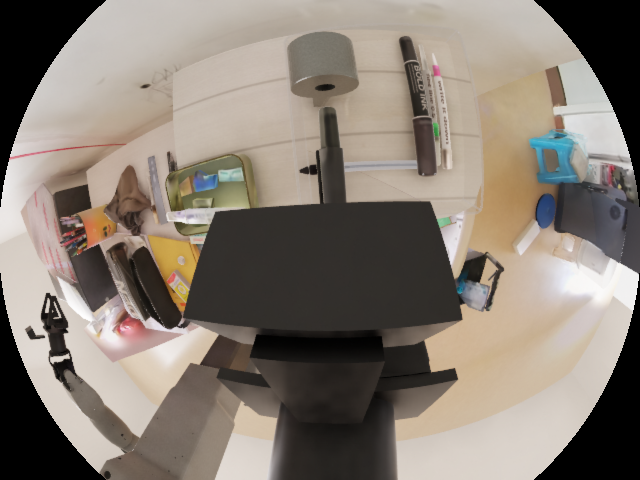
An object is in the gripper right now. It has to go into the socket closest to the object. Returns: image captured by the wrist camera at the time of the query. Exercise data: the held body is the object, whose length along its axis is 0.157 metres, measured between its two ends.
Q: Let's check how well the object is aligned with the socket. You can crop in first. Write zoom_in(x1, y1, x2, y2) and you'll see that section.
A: zoom_in(270, 30, 400, 160)
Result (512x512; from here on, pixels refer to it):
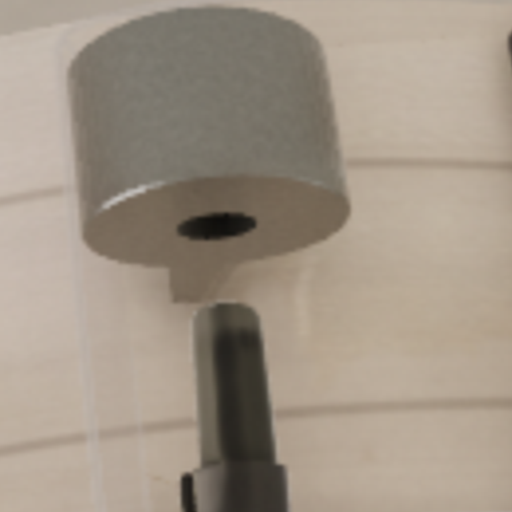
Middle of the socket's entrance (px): [216, 226]
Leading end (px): [223, 308]
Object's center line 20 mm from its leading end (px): [233, 407]
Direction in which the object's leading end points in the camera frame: [-0.08, -0.97, -0.21]
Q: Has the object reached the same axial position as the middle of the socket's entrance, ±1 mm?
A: No
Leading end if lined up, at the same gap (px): [225, 298]
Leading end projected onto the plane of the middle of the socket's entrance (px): [215, 239]
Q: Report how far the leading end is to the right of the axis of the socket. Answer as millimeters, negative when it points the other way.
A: -0.5
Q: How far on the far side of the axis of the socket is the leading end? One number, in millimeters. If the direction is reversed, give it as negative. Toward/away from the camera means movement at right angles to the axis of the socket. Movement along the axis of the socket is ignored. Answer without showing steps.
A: 7.1
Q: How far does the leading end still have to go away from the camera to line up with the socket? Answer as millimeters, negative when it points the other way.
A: -7.1
